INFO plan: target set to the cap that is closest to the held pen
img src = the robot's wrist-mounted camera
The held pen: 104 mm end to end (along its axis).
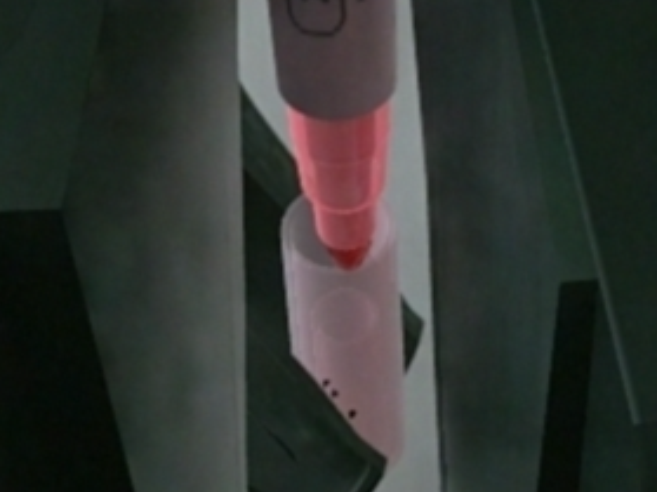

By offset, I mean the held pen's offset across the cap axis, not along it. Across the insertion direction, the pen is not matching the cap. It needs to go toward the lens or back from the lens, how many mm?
Back from the lens, 7.8 mm.
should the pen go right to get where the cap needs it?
no
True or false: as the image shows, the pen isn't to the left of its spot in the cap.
True
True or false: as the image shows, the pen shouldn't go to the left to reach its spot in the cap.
False
